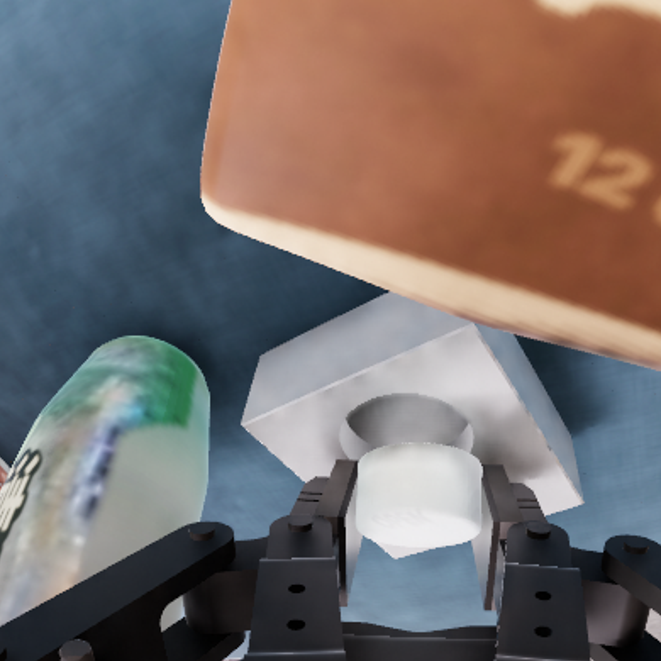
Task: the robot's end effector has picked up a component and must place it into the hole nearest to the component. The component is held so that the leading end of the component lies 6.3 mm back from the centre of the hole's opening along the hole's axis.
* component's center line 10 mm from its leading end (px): (419, 506)
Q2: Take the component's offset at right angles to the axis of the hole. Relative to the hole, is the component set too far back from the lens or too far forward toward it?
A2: Too far back from the lens, 3 mm.
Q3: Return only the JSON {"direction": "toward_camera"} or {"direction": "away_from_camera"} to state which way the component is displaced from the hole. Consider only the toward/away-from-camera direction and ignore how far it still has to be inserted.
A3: {"direction": "away_from_camera"}
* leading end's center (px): (420, 468)
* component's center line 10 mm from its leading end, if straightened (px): (419, 501)
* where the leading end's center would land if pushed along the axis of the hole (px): (420, 448)
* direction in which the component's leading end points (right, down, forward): [0.03, -0.89, 0.45]
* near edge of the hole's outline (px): (406, 393)
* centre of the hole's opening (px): (406, 440)
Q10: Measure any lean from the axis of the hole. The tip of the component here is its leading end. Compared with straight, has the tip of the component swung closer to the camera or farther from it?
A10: closer
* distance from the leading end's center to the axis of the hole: 5 mm
